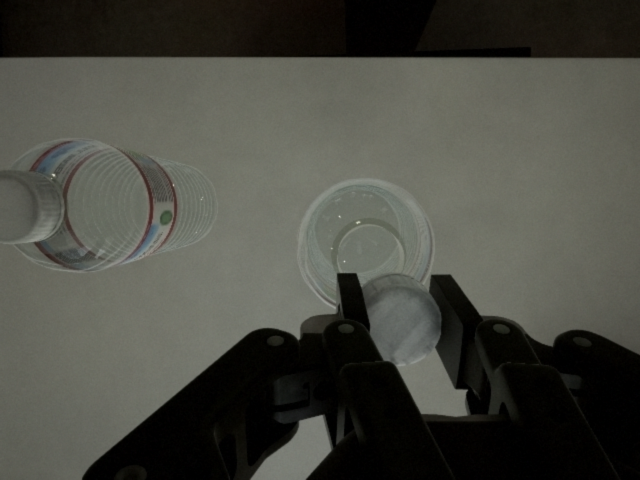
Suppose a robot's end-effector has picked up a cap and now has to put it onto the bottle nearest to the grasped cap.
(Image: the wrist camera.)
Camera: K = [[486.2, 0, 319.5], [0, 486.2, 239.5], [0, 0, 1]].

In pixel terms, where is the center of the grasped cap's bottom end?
(392, 311)
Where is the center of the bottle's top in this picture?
(368, 255)
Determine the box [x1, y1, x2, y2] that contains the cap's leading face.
[352, 272, 432, 349]
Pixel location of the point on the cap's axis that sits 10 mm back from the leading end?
(397, 322)
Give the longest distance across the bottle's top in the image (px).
76
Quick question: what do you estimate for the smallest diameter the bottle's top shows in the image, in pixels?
75
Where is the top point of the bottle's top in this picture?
(369, 217)
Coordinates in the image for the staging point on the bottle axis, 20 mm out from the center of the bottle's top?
(371, 261)
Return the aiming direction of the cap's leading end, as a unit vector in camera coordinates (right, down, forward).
[-0.03, -0.21, 0.98]
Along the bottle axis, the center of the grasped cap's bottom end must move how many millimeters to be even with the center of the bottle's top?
Can't tell exactly from nearly end-on: about 6 to 27 mm. A side view would help.
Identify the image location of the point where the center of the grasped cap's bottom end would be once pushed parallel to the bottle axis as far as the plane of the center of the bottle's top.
(386, 298)
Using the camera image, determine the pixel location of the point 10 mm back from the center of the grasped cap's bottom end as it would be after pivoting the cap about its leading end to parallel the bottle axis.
(395, 318)
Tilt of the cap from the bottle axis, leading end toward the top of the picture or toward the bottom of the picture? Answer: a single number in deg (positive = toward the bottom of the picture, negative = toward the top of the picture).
-8
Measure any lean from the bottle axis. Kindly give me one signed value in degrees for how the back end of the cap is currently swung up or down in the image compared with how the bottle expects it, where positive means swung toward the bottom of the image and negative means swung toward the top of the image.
+8°
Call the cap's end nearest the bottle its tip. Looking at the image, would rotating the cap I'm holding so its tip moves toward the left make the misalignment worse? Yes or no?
Yes
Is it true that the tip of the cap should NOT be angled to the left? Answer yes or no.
yes
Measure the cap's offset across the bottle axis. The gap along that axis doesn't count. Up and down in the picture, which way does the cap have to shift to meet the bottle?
Up
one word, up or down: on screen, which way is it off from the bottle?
down
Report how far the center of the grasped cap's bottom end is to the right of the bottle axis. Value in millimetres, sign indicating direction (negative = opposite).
7
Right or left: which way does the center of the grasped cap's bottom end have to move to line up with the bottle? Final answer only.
left
